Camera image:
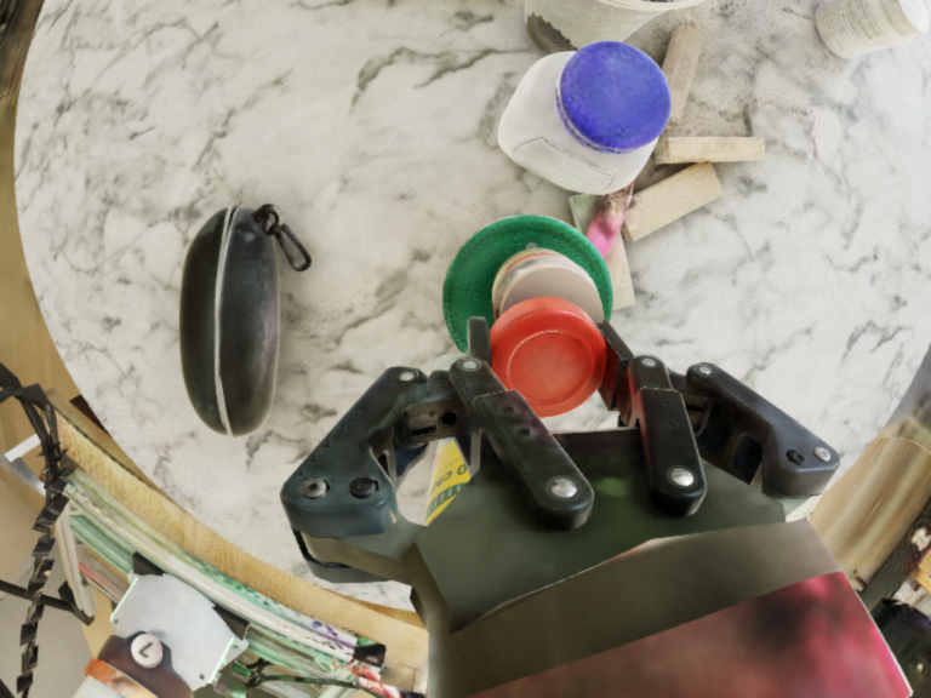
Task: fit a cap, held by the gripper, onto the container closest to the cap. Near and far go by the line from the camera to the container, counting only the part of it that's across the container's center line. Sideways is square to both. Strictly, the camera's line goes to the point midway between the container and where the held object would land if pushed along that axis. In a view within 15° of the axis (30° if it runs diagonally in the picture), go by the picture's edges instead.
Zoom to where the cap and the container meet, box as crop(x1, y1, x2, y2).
crop(380, 240, 650, 510)
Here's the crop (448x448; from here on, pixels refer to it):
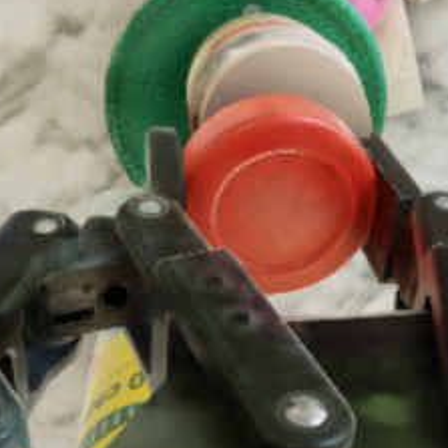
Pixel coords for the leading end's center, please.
[270, 184]
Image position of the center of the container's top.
[288, 131]
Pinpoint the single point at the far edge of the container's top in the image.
[323, 203]
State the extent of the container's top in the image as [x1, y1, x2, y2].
[201, 45, 371, 211]
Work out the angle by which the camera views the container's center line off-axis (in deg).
16.8
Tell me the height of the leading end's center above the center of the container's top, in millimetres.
4.1
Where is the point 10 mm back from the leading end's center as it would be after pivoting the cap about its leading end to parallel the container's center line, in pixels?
[276, 199]
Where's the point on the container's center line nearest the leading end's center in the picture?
[291, 135]
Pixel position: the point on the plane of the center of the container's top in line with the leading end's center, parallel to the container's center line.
[267, 179]
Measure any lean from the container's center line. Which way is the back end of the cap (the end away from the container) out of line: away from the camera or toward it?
Away from the camera
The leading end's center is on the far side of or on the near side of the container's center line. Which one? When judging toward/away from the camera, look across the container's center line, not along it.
far side
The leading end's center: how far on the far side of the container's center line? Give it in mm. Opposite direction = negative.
8.1
